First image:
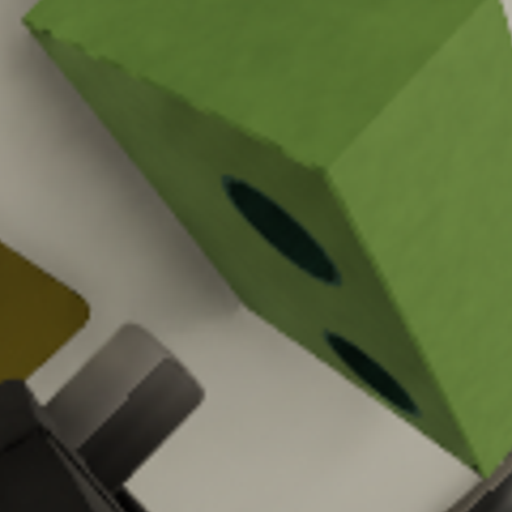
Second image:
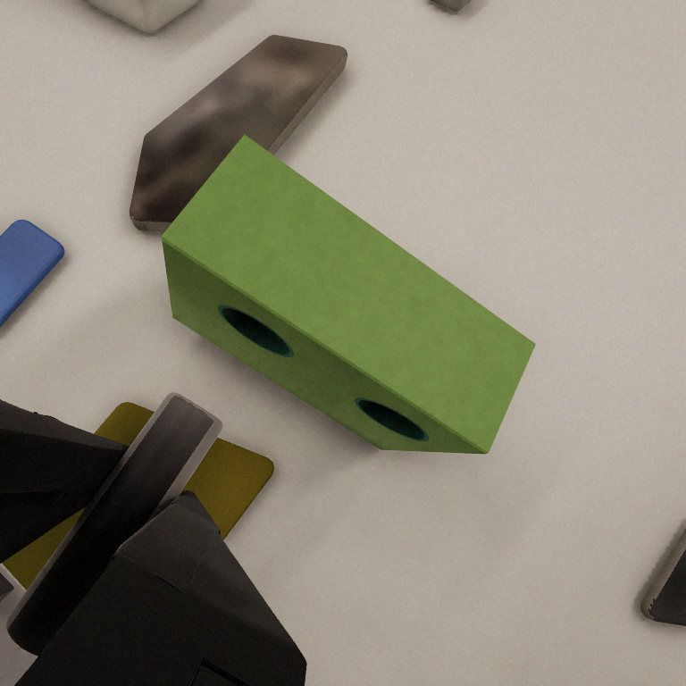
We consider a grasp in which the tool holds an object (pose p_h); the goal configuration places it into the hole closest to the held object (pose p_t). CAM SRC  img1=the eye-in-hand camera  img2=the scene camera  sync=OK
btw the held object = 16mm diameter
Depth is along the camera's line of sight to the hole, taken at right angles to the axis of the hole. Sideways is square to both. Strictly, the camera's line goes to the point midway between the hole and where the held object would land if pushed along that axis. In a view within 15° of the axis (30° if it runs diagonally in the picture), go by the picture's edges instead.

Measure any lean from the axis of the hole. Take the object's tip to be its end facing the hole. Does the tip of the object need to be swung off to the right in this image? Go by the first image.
No.

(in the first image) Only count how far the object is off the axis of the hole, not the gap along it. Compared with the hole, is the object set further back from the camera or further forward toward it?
Further forward

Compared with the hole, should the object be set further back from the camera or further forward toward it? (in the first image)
Further back
